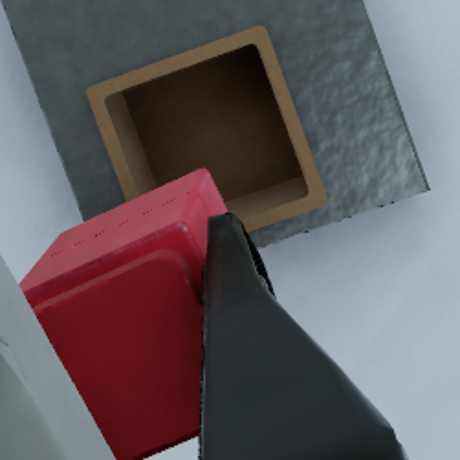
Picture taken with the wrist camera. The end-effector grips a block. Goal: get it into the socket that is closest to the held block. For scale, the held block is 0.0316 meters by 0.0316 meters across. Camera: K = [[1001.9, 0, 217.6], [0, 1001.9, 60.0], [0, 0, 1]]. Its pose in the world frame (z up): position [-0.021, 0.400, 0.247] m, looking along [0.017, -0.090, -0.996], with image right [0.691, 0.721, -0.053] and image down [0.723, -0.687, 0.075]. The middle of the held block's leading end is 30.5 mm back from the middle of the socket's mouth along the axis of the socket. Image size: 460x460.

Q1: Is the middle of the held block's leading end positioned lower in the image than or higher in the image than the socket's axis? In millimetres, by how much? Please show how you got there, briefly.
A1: Leading end at (167, 275), socket at (206, 146)
Gap along the axis ≈ 30.5 mm
Pushed straight in, it lands at (181, 235)
Its miss has a component of 89.3 px toward the bottom of the picture
Scale that way ≈ 4.56 px/mm
Offset = 89.3 / 4.56 = 19.6 mm
Final answer: lower, 19.6 mm
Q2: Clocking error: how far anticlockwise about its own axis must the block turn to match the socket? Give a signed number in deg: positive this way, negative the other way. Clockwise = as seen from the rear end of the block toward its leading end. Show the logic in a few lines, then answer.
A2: Across its leading end, its midline runs from (130, 200) to (204, 349)
Matched to the socket, that would run from (137, 197) to (196, 352)
So it's rolled about 6° anticlockwise
Final answer: -6
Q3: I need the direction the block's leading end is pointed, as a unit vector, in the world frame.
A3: [-0.01, 0.04, -1.00]
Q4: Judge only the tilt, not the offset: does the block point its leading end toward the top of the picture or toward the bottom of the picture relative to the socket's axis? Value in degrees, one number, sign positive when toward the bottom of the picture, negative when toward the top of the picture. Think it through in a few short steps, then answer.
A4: Leading end at (167, 275)
30 mm back along its center line: (143, 337)
If it were straight, that would be at (147, 330)
The difference has a component of 7.2 px toward the bottom of the picture
At about 6.2 px/mm, that's 7.2 / 6.2 = 1.2 mm
Its rear end leans asin(1.2 / 30) = 2° that way, so its leading end points toward the top of the picture
Final answer: -2
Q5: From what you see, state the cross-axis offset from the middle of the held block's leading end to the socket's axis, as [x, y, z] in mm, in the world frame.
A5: [-10.4, 17.5, 0.0]
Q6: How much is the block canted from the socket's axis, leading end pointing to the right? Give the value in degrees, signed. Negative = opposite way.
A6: 1
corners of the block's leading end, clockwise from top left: (55, 235), (206, 165), (279, 316), (129, 381)
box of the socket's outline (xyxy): [102, 42, 310, 247]
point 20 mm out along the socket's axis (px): (200, 162)
